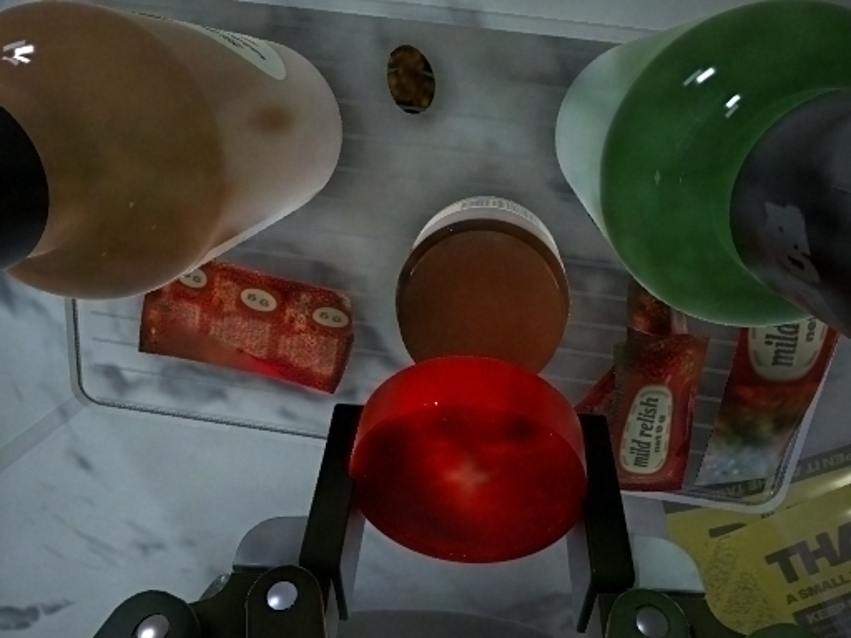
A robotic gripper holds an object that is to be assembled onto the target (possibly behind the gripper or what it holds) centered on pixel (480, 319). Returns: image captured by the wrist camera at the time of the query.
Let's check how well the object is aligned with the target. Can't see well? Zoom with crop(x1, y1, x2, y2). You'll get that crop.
crop(290, 110, 800, 620)
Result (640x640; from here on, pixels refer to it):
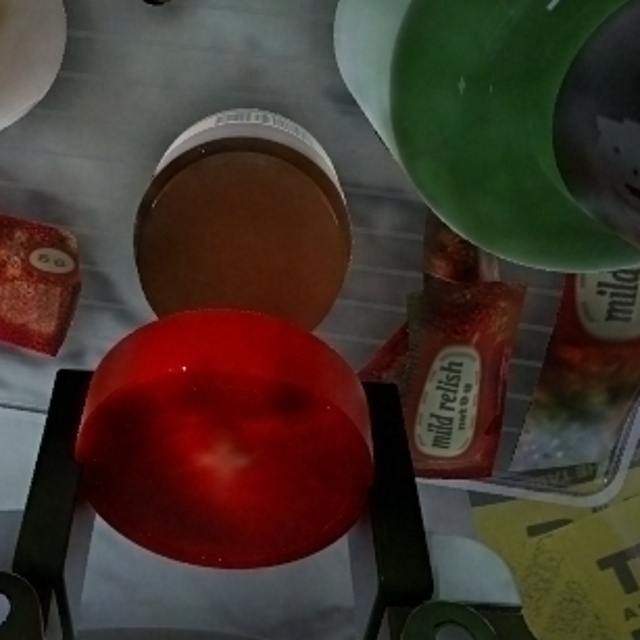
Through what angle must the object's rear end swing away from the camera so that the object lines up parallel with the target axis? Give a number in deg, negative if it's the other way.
-16.0
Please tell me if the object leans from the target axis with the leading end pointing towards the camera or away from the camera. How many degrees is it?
Towards, 16.0°
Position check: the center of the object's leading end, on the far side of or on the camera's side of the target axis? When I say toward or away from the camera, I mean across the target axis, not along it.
Far side
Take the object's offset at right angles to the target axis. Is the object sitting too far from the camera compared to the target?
Yes
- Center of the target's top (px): (239, 263)
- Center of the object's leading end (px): (226, 417)
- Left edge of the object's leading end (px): (87, 404)
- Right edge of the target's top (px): (344, 273)
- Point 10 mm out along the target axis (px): (237, 281)
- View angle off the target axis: 19.2°
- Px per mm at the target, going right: 5.2
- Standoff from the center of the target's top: 34.2 mm
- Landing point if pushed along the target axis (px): (233, 331)
